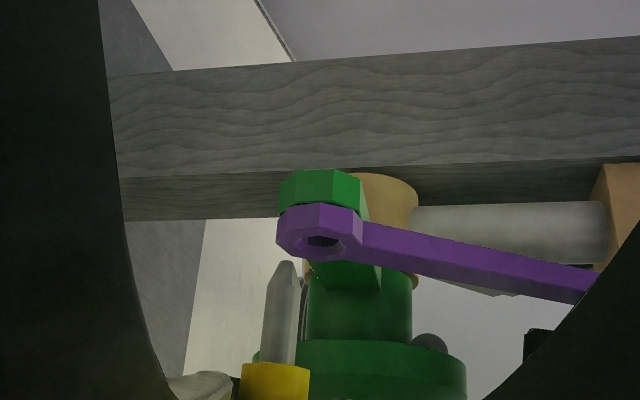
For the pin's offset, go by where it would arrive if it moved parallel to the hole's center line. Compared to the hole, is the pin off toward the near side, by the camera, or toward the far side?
Toward the near side, 2.4 mm.
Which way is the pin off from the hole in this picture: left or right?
left
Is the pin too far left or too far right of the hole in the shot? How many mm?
Left, 6.8 mm
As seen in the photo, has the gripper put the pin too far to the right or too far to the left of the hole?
It has put it too far to the left.
